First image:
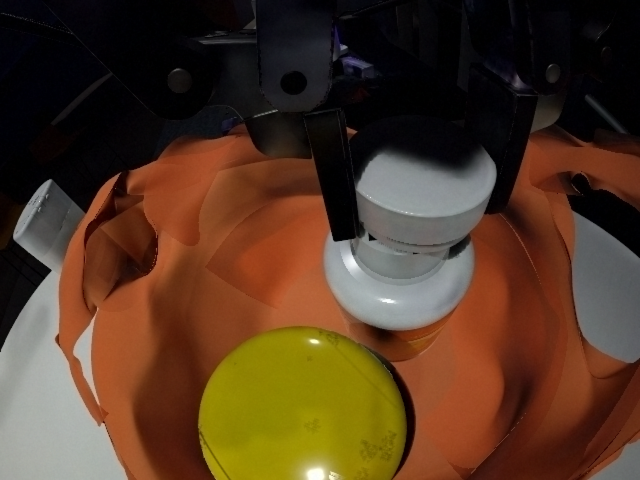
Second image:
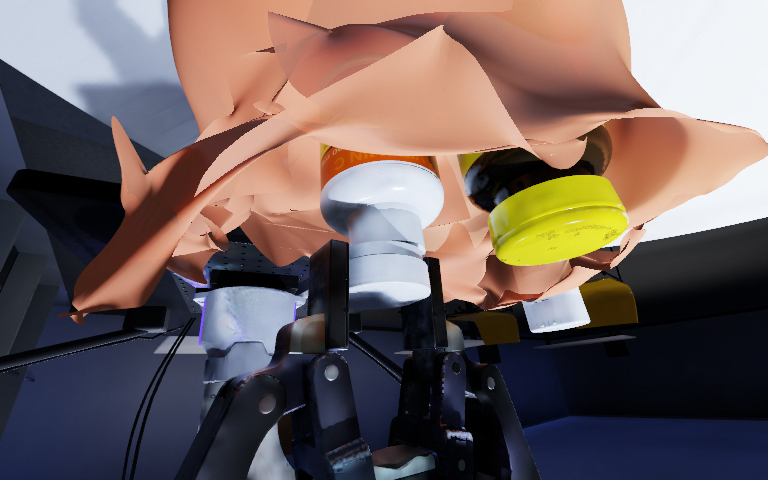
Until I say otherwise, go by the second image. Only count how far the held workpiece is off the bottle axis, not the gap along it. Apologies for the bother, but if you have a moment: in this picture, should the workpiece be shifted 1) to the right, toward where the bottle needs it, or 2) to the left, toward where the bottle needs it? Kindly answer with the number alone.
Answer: 1
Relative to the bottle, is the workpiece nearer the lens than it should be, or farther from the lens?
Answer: Nearer
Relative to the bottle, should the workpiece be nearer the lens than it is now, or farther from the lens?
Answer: Farther
